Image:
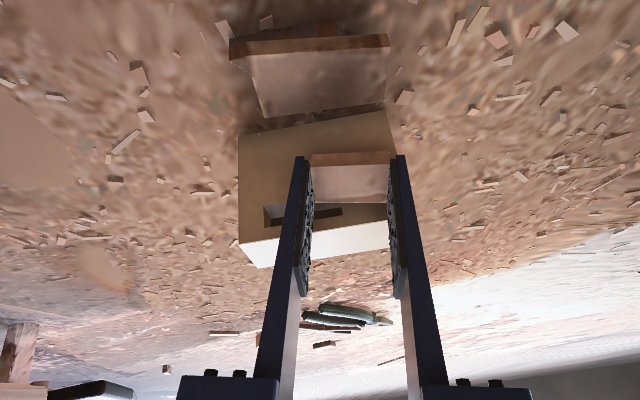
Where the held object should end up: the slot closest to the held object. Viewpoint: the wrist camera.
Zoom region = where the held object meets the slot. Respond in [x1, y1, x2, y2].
[220, 30, 530, 340]
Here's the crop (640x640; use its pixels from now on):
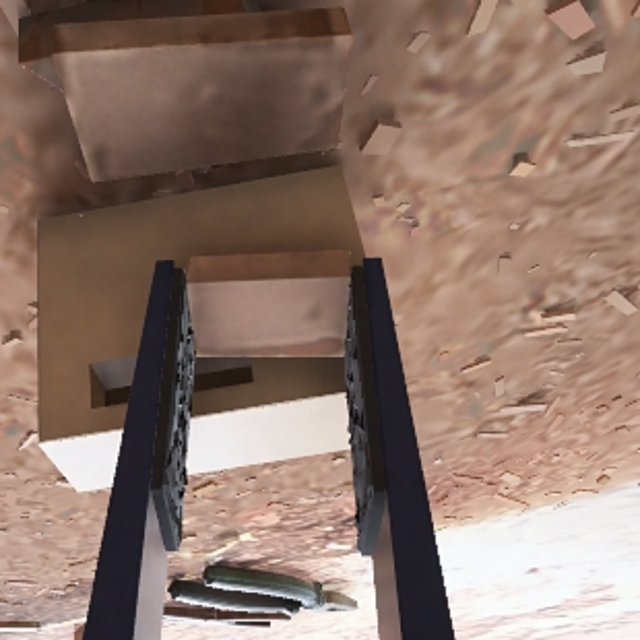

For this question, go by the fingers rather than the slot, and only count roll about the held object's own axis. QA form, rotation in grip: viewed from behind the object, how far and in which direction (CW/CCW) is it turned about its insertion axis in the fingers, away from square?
2° CW

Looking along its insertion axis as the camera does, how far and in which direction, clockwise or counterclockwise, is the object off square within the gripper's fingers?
It's 2° clockwise off square in the fingers.

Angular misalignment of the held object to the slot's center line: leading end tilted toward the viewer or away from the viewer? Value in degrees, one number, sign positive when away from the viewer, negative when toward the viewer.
-13

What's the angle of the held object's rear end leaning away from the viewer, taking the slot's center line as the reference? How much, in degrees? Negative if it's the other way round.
13

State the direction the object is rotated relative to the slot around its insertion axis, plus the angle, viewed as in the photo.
clockwise, 10°

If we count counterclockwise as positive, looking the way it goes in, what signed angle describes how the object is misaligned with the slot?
-10°

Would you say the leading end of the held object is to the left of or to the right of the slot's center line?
right

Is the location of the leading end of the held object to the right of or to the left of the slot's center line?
right

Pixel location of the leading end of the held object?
[270, 346]

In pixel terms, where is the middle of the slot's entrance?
[169, 372]

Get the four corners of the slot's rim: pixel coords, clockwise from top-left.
[89, 363], [246, 336], [253, 382], [91, 409]

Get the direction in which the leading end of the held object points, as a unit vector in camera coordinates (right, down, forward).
[0.14, 0.67, 0.73]

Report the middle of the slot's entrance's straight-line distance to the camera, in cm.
18.2 cm

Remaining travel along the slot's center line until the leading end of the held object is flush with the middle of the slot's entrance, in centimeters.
0.57 cm

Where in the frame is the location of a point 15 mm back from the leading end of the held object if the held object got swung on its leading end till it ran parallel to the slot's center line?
[265, 310]

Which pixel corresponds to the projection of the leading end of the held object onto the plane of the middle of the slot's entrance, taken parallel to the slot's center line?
[271, 358]

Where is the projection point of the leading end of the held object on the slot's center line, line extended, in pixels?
[165, 360]
